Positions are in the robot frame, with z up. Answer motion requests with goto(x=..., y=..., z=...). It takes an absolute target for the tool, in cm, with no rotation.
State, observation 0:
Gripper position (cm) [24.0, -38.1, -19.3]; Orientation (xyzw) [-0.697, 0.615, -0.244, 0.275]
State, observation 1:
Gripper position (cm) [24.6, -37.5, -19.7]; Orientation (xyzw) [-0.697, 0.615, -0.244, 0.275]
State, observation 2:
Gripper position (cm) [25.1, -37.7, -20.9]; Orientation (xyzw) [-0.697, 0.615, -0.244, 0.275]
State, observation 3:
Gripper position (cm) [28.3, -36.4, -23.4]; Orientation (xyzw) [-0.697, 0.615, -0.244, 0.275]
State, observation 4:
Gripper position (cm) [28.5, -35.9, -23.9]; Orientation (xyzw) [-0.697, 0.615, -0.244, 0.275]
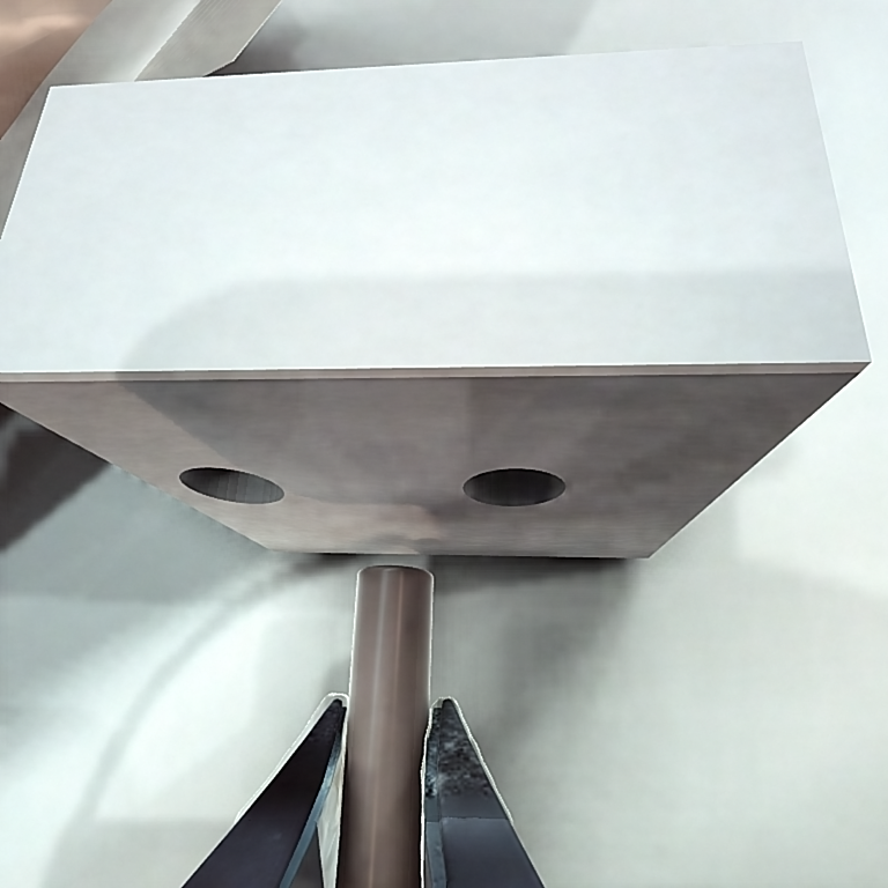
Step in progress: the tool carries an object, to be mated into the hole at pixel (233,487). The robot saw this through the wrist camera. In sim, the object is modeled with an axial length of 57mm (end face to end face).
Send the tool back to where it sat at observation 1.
goto(x=24.6, y=-37.5, z=-19.7)
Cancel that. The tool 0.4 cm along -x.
goto(x=28.1, y=-35.9, z=-23.9)
